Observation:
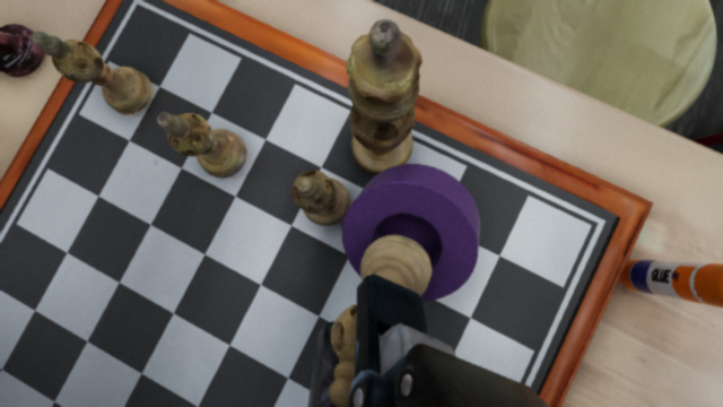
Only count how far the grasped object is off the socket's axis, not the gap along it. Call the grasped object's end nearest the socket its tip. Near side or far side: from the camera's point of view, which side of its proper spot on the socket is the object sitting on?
Far side
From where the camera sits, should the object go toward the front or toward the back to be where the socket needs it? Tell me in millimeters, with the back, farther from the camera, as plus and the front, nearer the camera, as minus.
-3 mm
